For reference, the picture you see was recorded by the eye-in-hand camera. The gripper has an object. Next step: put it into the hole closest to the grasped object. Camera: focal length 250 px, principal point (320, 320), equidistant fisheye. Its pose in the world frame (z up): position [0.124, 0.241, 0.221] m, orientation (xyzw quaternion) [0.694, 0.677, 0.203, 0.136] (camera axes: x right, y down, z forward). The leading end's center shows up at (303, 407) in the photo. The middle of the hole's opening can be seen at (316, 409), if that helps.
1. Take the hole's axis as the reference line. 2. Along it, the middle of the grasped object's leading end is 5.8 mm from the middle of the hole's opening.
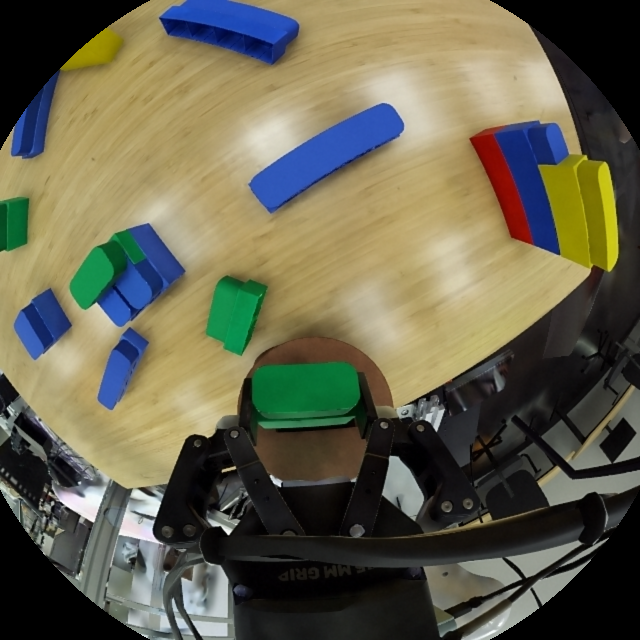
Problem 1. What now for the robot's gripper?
Tilt the object's tail end 3° down in the image, pivoting on its leading end. Move the object 9.8 mm right. Then push it straight in.
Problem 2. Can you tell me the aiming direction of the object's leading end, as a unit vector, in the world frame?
[0.85, -0.03, -0.52]
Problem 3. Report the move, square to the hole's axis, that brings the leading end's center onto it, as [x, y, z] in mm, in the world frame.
[0.9, 9.7, 1.3]
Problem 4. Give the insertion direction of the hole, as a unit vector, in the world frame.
[0.83, 0.00, -0.56]
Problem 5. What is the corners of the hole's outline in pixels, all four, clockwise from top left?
(274, 390), (354, 385), (359, 426), (275, 432)
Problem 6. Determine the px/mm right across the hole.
1.3
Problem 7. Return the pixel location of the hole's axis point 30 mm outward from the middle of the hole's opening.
(318, 403)
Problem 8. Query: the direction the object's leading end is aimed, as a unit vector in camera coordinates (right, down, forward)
[-0.08, 0.52, 0.85]
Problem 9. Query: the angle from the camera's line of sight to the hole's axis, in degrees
8
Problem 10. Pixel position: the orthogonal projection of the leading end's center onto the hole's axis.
(316, 408)
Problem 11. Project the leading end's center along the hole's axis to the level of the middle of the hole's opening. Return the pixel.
(304, 408)
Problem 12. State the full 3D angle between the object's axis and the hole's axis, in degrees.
3
